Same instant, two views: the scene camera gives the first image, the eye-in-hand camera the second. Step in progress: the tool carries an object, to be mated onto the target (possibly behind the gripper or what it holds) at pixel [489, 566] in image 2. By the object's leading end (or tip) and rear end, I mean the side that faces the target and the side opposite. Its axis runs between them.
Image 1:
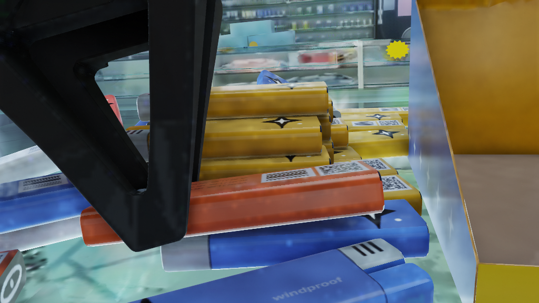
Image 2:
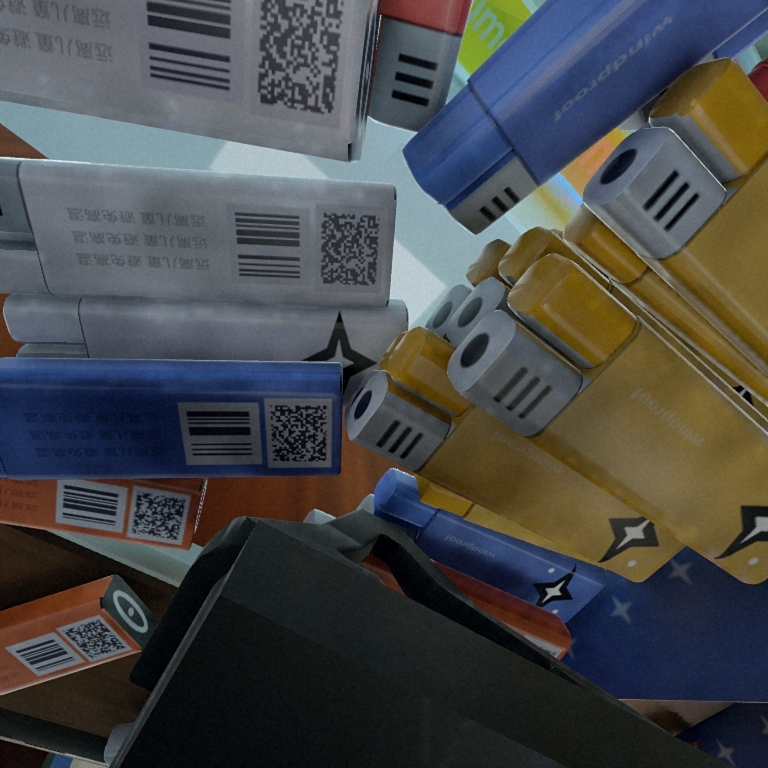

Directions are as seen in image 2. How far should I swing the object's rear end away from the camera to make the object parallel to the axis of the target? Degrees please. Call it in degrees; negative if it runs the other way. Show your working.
If it were straight, the object would be seen about 52° from end-on
It's seen about 43° from end-on
Its rear end leans 52 - 43 = 9° closer to the camera, so its leading end points farther from the camera
=> +9
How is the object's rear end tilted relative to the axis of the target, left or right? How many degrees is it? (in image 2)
4° right
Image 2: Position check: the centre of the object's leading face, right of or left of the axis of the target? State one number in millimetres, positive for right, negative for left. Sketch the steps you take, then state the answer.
Leading end at (421, 593), target at (489, 566)
Gap along the axis ≈ 5.3 mm
Pushed straight on, it lands at (418, 578)
Its miss has a component of 71.8 px left
Scale that way ≈ 3.38 px/mm
Offset = 71.8 / 3.38 = 21.2 mm
=> -21.2
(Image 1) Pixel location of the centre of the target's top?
(291, 216)
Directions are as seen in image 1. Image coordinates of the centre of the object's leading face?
(236, 221)
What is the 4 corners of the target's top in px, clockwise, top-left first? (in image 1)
(173, 210), (405, 196), (430, 224), (157, 240)
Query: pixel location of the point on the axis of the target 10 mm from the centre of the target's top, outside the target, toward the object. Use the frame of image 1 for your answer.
(290, 188)
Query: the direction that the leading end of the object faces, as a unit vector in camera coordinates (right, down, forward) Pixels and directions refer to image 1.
[0.13, 0.99, 0.11]
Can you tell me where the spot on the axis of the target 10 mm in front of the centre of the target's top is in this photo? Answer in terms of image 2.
(500, 595)
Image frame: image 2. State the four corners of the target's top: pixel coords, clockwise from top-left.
(394, 488), (612, 582), (563, 627), (349, 548)
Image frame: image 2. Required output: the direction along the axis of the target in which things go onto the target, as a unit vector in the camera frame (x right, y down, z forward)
[-0.10, -0.45, 0.89]
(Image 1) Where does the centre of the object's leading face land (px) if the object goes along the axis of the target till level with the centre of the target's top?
(237, 238)
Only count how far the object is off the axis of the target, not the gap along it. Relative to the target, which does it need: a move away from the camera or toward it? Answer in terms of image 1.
away
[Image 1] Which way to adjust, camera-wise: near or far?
Far.
